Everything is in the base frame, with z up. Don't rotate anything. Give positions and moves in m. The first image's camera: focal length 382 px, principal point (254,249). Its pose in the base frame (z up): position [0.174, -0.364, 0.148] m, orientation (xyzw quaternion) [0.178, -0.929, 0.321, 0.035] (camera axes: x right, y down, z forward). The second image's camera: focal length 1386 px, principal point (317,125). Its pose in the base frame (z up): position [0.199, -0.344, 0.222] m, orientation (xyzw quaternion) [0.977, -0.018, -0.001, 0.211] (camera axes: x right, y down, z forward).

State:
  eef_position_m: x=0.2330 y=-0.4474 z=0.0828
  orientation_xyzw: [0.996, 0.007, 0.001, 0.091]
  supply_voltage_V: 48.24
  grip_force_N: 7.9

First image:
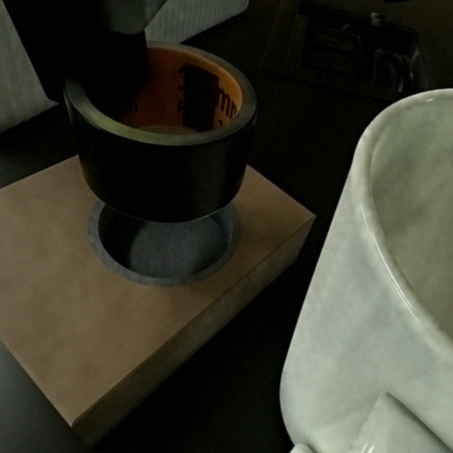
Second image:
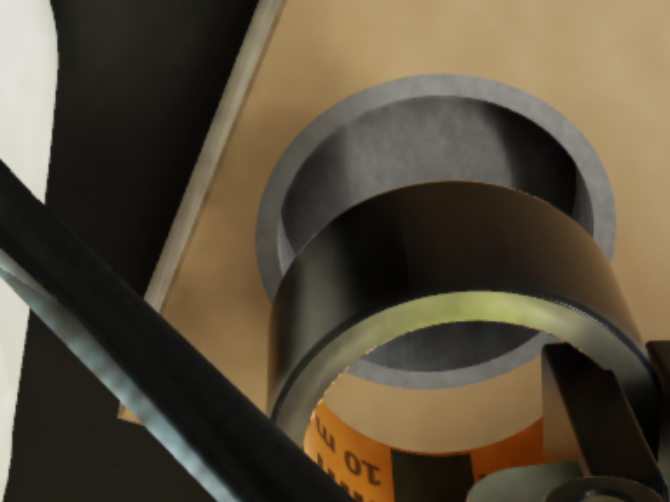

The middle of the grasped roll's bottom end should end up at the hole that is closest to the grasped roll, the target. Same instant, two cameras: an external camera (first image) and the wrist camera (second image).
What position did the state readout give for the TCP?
x=0.2330 y=-0.4474 z=0.0828
